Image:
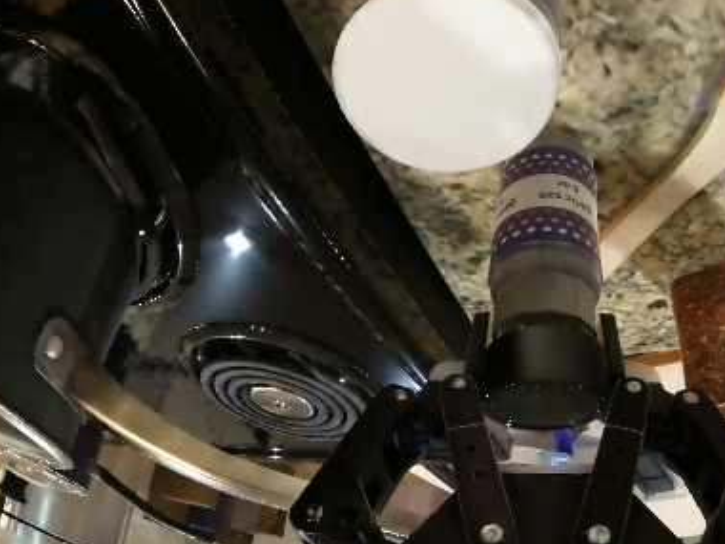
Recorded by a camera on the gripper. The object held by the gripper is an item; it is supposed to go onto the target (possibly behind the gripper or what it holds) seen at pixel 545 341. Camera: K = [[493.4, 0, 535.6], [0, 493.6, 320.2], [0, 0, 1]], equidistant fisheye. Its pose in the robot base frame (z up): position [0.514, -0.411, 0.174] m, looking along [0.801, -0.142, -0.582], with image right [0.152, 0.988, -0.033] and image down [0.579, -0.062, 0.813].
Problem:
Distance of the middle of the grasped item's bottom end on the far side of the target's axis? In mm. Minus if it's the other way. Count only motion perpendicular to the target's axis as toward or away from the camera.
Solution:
1.5
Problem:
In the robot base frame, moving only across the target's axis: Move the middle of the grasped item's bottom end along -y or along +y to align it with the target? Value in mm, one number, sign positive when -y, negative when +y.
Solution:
0.3
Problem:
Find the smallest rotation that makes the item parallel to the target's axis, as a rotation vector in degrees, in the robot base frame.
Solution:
[0, -2, 0]
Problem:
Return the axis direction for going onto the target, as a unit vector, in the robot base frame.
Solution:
[0.00, 0.00, -1.00]
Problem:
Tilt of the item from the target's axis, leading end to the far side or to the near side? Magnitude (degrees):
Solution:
2 deg to the near side
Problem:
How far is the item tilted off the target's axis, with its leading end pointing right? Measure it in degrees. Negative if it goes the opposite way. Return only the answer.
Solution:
0
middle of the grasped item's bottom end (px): (546, 357)
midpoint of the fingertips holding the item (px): (544, 328)
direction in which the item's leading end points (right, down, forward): [0.03, -0.83, 0.56]
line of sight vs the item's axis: 60 deg
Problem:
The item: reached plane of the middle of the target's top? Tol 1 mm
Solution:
no
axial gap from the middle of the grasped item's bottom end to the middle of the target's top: 5.8 mm
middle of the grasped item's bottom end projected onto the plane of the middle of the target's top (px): (546, 343)
